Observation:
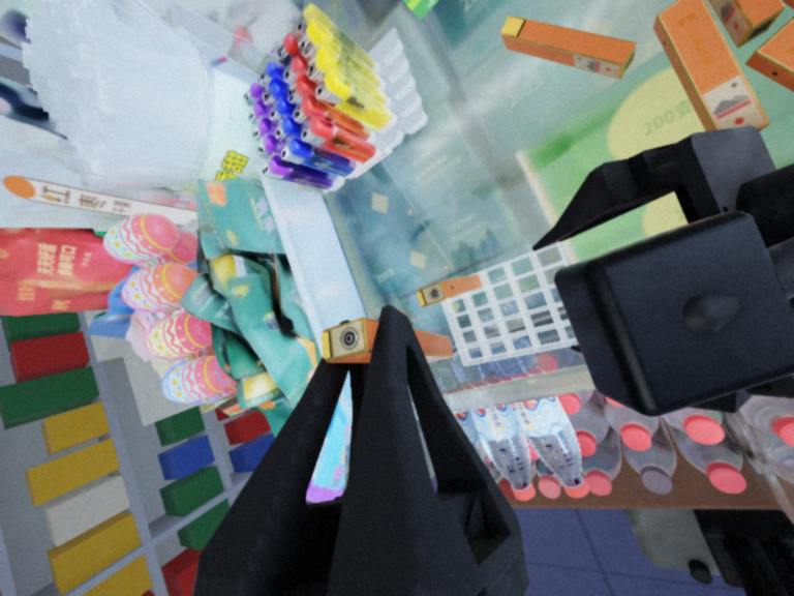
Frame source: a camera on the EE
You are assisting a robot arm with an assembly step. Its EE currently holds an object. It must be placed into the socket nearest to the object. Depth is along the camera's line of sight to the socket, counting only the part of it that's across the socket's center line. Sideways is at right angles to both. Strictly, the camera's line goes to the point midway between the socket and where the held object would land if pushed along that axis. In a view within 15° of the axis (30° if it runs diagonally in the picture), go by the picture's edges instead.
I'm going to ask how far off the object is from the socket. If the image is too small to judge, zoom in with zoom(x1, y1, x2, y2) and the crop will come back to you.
zoom(380, 270, 510, 400)
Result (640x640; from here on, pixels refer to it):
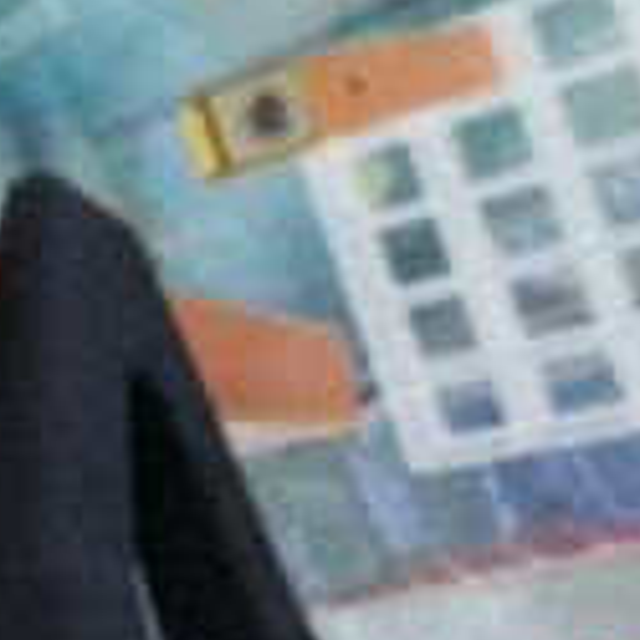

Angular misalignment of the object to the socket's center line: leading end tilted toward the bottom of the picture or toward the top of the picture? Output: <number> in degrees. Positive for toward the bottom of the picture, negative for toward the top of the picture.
13

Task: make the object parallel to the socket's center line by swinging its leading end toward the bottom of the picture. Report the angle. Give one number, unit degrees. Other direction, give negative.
-13

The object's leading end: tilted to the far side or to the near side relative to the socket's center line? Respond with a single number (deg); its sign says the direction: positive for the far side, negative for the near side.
13

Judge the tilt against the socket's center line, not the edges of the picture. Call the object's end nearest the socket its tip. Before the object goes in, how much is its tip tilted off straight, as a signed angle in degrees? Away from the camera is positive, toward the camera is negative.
+13°
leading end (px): [282, 393]
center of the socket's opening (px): [502, 234]
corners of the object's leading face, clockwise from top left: [203, 361], [343, 326], [366, 427], [222, 457]
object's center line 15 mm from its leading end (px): [228, 387]
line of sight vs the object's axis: 22 degrees
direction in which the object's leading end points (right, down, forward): [0.49, 0.19, 0.85]
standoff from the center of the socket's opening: 83.4 mm
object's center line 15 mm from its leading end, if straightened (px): [219, 432]
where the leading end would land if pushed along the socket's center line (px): [508, 252]
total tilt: 18 degrees
